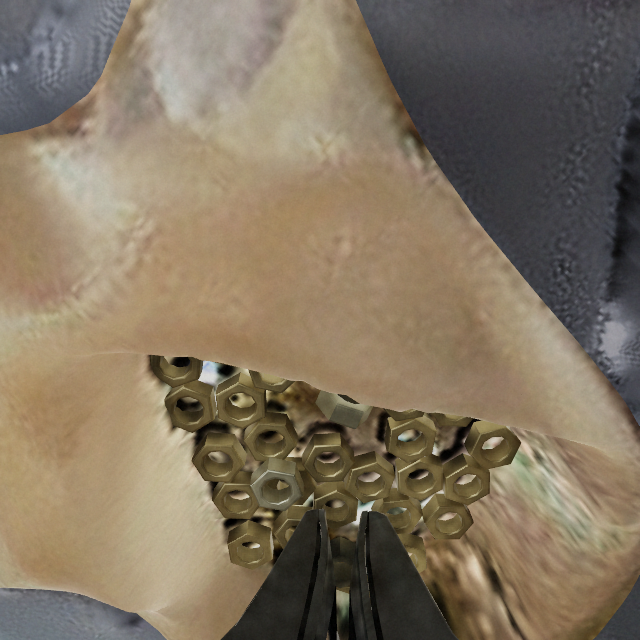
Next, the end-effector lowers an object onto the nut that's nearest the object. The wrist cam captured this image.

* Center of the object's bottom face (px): [340, 553]
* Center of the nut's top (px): [335, 511]
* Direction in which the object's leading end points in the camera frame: [0.04, -0.50, 0.86]
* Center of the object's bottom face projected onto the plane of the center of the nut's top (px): [338, 530]
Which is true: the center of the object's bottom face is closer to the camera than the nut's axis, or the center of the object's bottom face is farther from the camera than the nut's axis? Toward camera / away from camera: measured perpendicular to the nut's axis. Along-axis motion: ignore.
Farther
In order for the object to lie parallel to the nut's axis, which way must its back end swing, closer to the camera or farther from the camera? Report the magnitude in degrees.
7.2 degrees closer
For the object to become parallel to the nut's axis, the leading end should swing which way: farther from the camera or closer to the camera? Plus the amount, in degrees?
7.2 degrees farther
